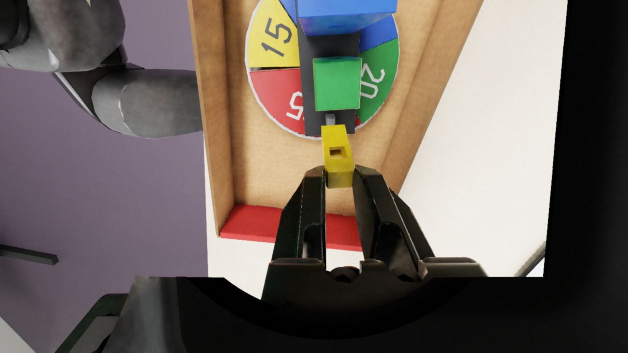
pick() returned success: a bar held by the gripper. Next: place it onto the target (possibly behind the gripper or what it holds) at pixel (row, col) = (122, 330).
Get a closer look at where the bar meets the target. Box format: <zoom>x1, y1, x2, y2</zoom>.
<zoom>290, 80, 390, 180</zoom>
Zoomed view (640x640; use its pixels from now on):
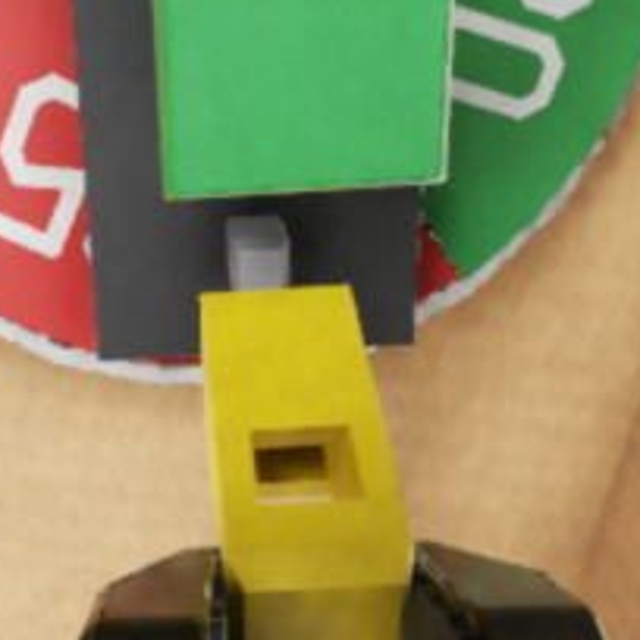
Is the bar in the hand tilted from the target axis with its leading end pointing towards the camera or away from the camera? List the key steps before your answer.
If it were straight, the bar would be seen about 20° from end-on
It's seen about 35° from end-on
Its rear end leans 35 - 20 = 15° away from the camera, so its leading end points towards the camera
Answer: Towards
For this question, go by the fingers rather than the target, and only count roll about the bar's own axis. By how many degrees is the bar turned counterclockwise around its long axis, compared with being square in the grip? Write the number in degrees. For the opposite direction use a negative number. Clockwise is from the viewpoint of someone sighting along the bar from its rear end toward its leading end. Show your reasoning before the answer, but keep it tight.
Across its leading end, its midline runs from (201, 354) to (346, 345)
Square in the fingers, that would run from (201, 354) to (346, 345)
So it's rolled about 0°
Answer: 0
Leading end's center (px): (274, 350)
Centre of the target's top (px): (261, 272)
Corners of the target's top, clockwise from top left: (235, 247), (287, 245), (287, 295), (236, 298)
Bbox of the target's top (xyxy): [235, 245, 287, 298]
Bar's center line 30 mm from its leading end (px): (309, 563)
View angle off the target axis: 17 degrees
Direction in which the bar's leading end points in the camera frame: [-0.03, -0.72, 0.70]
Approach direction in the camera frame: [-0.01, -0.51, 0.86]
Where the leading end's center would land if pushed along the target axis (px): (255, 274)
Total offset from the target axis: 0.8 mm
